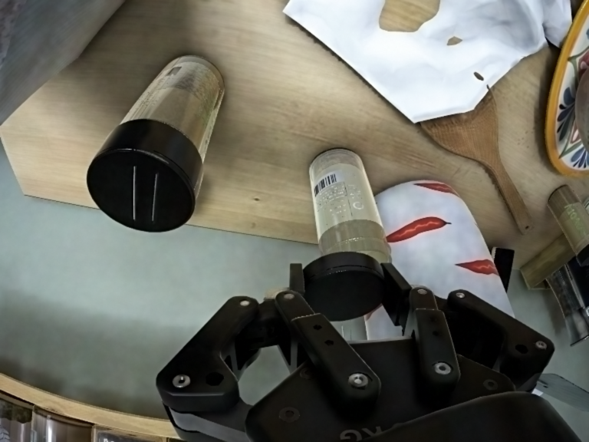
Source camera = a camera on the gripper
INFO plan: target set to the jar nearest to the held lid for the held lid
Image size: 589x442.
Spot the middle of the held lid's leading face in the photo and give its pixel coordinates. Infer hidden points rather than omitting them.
(340, 281)
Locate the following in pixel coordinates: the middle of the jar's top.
(357, 268)
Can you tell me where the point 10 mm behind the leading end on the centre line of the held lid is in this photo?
(342, 295)
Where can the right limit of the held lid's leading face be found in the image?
(382, 272)
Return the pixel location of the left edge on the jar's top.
(322, 275)
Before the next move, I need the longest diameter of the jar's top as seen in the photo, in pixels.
70
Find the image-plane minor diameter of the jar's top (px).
33
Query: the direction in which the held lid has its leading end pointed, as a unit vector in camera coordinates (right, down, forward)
[-0.02, -0.63, 0.77]
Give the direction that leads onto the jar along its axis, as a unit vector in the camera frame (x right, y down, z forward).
[-0.05, -0.78, 0.63]
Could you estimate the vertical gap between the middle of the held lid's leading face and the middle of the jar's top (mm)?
12.0
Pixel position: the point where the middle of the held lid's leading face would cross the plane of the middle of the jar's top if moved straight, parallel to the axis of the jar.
(337, 263)
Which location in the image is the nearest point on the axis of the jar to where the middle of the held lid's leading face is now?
(360, 285)
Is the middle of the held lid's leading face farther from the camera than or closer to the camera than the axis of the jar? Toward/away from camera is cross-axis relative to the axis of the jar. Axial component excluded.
Closer
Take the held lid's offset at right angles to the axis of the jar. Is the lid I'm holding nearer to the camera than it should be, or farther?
It's nearer than it should be.
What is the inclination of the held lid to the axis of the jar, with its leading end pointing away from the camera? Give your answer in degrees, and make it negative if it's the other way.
11.7
